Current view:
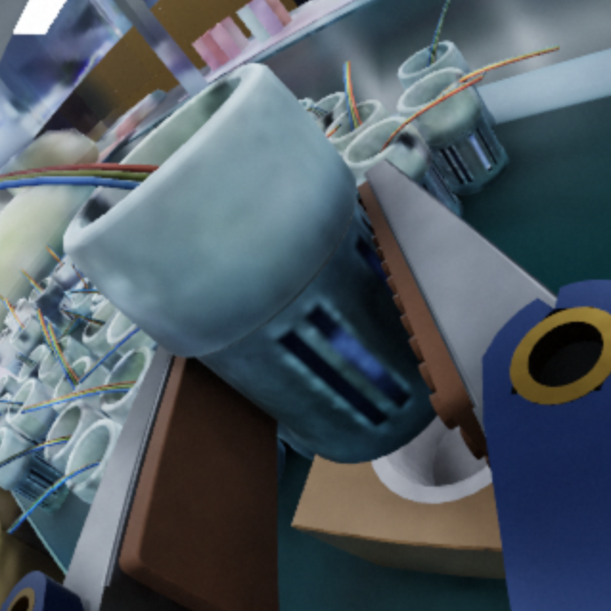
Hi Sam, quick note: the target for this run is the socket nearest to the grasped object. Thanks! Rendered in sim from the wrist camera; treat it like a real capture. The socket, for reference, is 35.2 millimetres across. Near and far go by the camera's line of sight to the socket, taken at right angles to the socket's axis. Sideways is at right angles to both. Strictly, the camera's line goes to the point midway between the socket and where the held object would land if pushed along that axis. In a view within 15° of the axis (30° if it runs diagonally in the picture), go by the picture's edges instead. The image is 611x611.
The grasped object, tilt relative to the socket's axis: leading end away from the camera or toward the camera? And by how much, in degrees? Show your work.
If it were straight, the grasped object would be seen about 47° from end-on
It's seen about 47° from end-on
Its back end leans 47 - 47 = 0°
Answer: 0°

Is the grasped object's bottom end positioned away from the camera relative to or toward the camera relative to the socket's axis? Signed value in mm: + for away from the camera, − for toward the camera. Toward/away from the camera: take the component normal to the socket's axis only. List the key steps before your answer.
Leading end at (374, 376), socket at (447, 415)
Gap along the axis ≈ 33.9 mm
Pushed straight in, it lands at (457, 451)
Its miss has a component of 32.3 px toward the camera
Scale that way ≈ 3.5 px/mm
Offset = 32.3 / 3.5 = 9.2 mm
Answer: -9.2

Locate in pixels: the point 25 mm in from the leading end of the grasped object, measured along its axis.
(283, 286)

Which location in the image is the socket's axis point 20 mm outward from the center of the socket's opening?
(404, 373)

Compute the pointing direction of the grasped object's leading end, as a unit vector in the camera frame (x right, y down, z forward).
[0.53, 0.70, 0.48]

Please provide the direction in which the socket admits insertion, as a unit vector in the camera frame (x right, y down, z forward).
[0.53, 0.69, 0.49]

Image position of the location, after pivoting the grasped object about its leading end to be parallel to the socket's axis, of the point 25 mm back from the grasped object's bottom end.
(283, 287)
